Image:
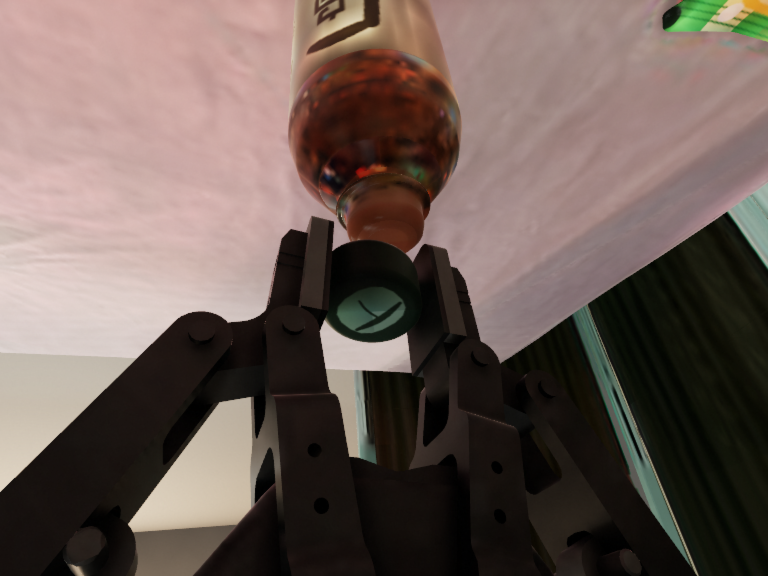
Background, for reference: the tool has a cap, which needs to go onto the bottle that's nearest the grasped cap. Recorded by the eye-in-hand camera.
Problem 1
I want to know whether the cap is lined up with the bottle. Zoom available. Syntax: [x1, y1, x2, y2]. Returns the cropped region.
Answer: [300, 190, 510, 400]
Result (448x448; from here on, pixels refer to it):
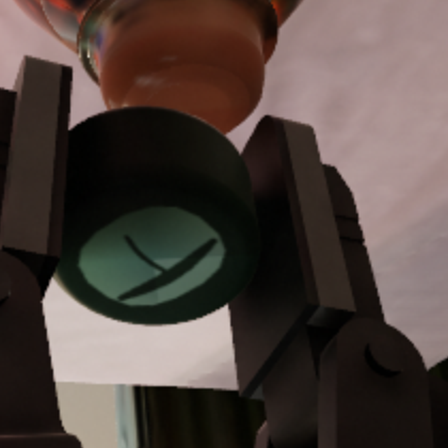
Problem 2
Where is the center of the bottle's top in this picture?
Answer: (187, 112)
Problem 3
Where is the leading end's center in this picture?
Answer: (146, 182)
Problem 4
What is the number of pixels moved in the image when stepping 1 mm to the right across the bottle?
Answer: 6.5
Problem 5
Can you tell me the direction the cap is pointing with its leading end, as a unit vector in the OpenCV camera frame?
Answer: [-0.06, -0.68, 0.73]
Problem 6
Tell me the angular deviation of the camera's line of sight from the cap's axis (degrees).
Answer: 41.3°
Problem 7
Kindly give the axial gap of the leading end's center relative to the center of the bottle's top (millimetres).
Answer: 12.2 mm
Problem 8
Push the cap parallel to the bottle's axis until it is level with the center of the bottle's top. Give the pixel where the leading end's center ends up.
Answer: (139, 117)
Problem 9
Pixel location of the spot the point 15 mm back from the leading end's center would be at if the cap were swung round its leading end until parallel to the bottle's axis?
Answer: (155, 271)
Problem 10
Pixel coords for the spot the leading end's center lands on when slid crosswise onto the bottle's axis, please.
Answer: (196, 176)
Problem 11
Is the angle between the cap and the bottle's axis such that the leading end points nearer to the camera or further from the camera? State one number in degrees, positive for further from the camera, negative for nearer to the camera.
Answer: 14.4
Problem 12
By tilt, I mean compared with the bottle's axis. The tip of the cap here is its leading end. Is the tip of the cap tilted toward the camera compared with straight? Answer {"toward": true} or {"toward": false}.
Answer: {"toward": false}
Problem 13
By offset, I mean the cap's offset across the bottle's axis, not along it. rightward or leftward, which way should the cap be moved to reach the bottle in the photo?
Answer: rightward
